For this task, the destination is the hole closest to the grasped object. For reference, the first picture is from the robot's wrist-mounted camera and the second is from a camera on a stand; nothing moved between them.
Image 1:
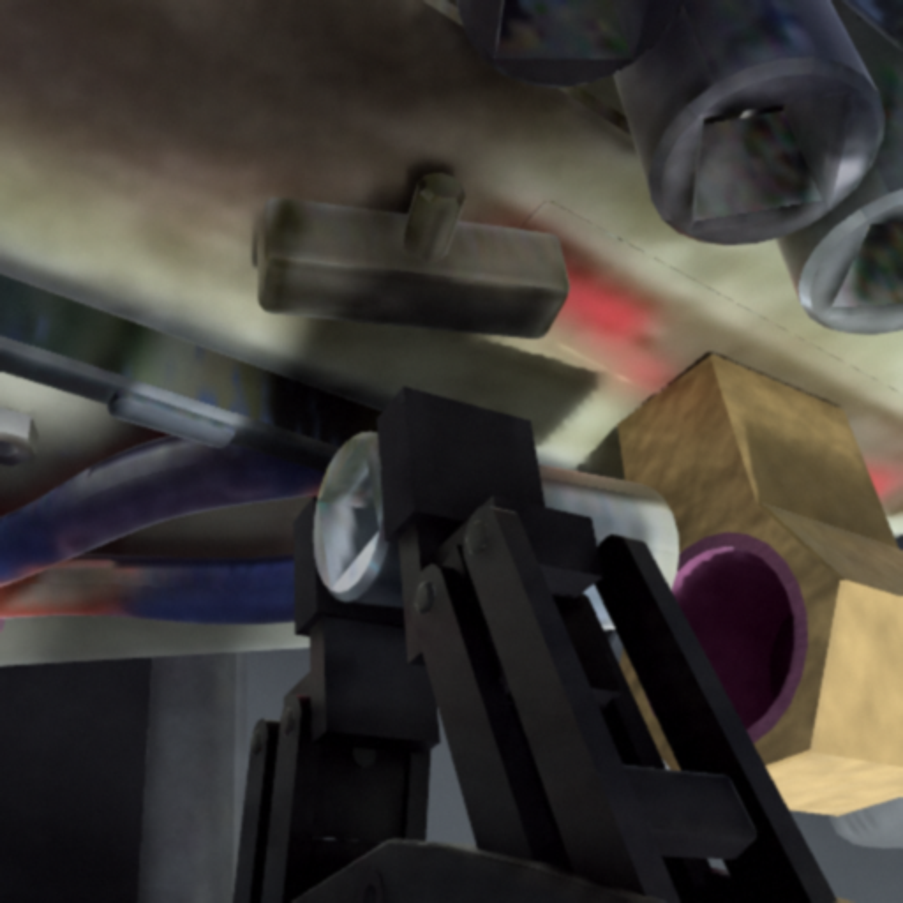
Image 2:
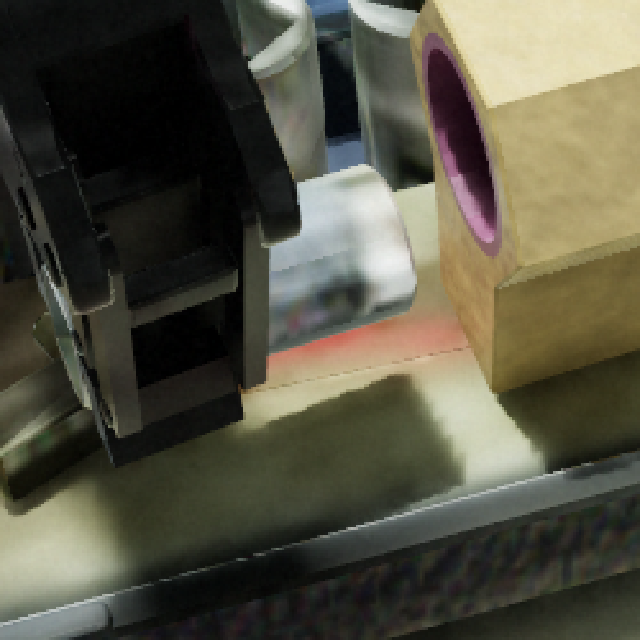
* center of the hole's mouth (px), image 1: (716, 640)
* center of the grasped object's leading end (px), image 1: (631, 556)
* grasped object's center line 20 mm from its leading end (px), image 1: (516, 539)
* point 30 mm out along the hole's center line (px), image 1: (550, 602)
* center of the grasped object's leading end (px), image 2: (389, 237)
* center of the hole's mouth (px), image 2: (460, 145)
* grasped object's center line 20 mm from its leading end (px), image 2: (248, 279)
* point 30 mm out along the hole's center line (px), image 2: (242, 207)
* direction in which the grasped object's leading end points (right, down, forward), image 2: [0.92, -0.26, 0.30]
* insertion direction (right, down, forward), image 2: [0.94, -0.27, 0.21]
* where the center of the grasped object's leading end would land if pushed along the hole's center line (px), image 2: (468, 214)
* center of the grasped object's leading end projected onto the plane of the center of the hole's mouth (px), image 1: (688, 572)
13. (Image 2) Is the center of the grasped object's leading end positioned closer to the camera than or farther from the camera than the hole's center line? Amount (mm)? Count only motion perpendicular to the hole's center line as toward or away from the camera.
7.7 mm farther
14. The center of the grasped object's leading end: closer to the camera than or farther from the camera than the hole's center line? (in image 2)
farther
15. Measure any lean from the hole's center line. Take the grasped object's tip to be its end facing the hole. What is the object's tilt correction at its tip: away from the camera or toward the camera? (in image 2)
The tip needs 5° toward the camera.
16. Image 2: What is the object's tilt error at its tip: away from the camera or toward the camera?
The tip is off by 5° away from the camera.
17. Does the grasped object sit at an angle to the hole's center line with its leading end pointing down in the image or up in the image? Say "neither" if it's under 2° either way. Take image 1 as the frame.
up
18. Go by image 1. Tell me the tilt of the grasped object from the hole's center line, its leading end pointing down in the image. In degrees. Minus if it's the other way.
-5
